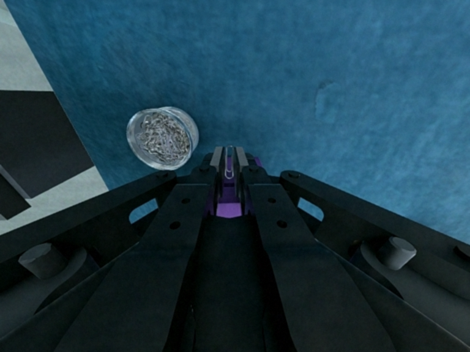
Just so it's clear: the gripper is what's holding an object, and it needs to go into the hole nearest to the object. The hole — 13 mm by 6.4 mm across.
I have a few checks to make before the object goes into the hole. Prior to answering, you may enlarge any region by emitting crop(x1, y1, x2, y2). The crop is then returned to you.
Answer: crop(180, 130, 280, 230)
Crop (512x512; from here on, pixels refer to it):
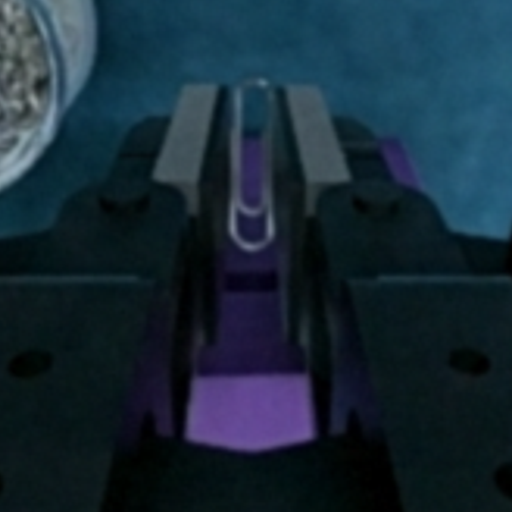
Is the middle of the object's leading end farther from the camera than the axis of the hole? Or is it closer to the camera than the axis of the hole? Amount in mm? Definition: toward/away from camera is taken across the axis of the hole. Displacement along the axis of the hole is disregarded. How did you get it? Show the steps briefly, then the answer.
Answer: Leading end at [251, 249], hole at [241, 281]
Gap along the axis ≈ 6.4 mm
Pushed straight in, it lands at [252, 280]
Its miss has a component of 0.7 px farther from the camera
Scale that way ≈ 3.17 px/mm
Offset = 0.7 / 3.17 = 0.2 mm
Final answer: 0.2 mm farther
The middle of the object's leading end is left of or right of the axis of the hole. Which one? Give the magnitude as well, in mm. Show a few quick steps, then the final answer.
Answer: Leading end at [251, 249], hole at [241, 281]
Gap along the axis ≈ 6.4 mm
Pushed straight in, it lands at [252, 280]
Its miss has a component of 10.6 px right
Scale that way ≈ 5.7 px/mm
Offset = 10.6 / 5.7 = 1.9 mm
Final answer: 1.9 mm right
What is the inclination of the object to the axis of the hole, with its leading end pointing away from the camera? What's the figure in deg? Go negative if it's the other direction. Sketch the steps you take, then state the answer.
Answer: Leading end at [251, 249]
20 mm back along its center line: [251, 134]
If it were straight, that would be at [249, 139]
The difference has a component of 7.2 px farther from the camera
At about 2.4 px/mm, that's 7.2 / 2.4 = 3.0 mm
Its back end leans asin(3.0 / 20) = 9° that way, so its leading end points closer to the camera
Final answer: -9
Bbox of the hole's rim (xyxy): [203, 271, 279, 292]
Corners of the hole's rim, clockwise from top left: [205, 272], [278, 271], [279, 291], [203, 292]
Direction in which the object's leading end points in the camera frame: [-0.02, 0.93, 0.36]
